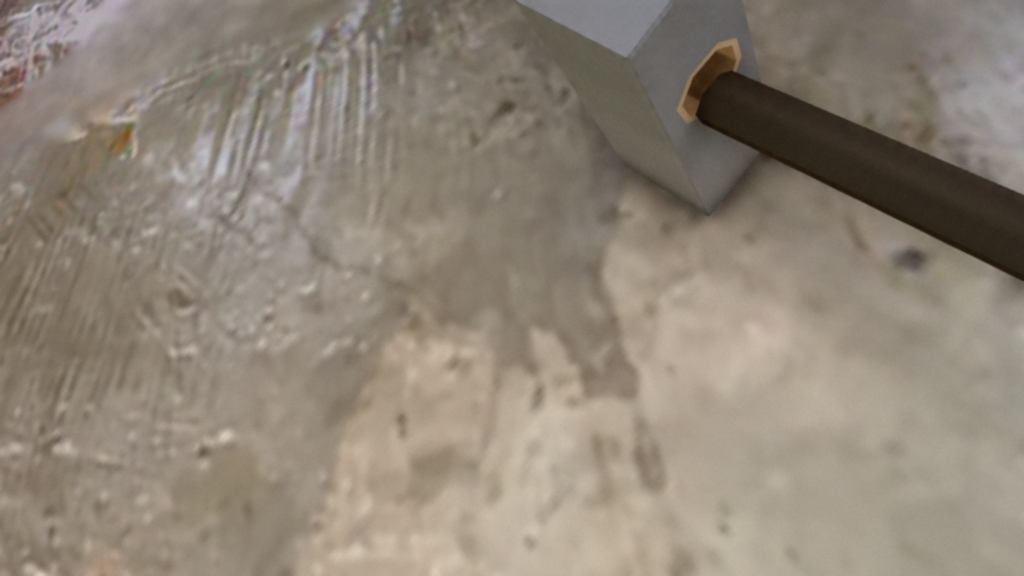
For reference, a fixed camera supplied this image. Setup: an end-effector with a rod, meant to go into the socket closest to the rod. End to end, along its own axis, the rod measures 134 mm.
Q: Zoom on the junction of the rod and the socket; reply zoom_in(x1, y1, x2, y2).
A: zoom_in(620, 0, 880, 260)
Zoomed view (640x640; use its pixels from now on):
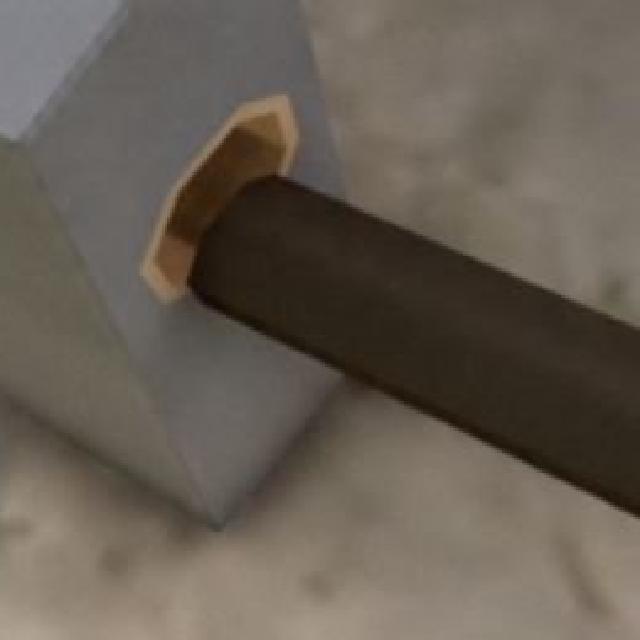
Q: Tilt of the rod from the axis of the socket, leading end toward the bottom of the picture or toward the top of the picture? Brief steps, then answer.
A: Leading end at (235, 241)
30 mm back along its center line: (590, 405)
If it were straight, that would be at (588, 422)
The difference has a component of 16.6 px toward the top of the picture
At about 15.53 px/mm, that's 16.6 / 15.53 = 1.1 mm
Its back end leans asin(1.1 / 30) = 2° that way, so its leading end points toward the bottom of the picture
Answer: Down
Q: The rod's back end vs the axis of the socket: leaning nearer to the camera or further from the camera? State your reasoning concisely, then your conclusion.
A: If it were straight, the rod would be seen about 65° from end-on
It's seen about 62° from end-on
Its back end leans 65 - 62 = 3° nearer to the camera, so its leading end points further from the camera
Answer: Nearer
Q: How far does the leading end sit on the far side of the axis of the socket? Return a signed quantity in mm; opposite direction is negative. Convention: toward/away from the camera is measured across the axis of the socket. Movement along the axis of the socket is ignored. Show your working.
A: Leading end at (235, 241), socket at (221, 204)
Gap along the axis ≈ 0.4 mm
Pushed straight in, it lands at (231, 239)
Its miss has a component of 25.9 px further from the camera
Scale that way ≈ 5.63 px/mm
Offset = 25.9 / 5.63 = 4.6 mm
Answer: 4.6
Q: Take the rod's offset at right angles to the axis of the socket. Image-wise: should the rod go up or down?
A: Up
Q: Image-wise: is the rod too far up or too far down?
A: Too far down
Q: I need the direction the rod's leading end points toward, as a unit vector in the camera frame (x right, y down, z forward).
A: [-0.65, -0.51, 0.55]
